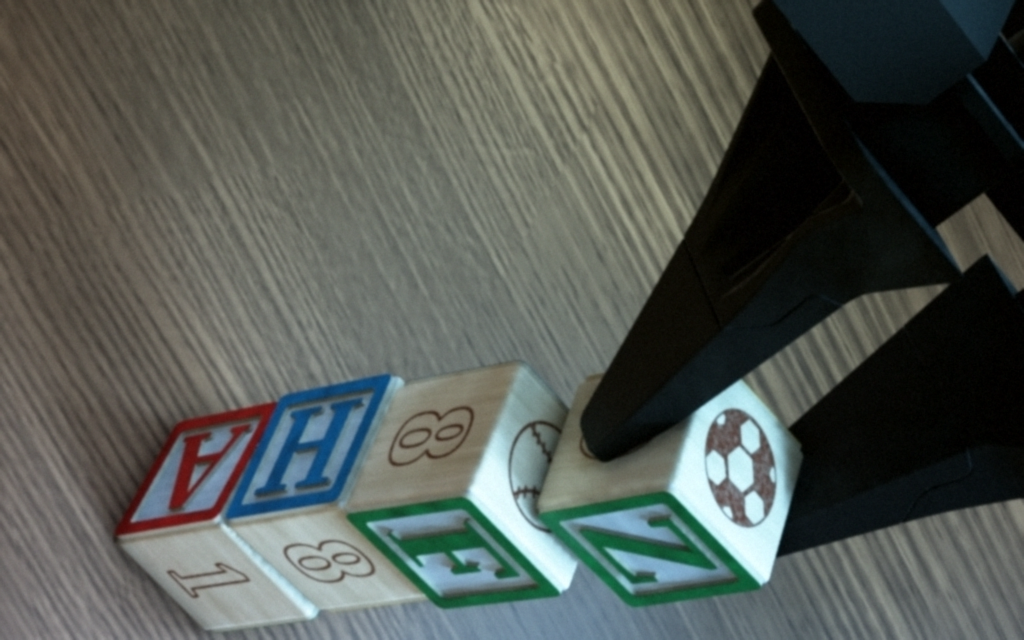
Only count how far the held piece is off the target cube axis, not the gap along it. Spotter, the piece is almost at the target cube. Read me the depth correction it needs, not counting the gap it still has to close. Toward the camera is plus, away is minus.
+14.0 mm
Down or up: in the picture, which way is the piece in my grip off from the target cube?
down
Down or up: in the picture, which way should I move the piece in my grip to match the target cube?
up
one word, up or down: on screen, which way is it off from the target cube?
down
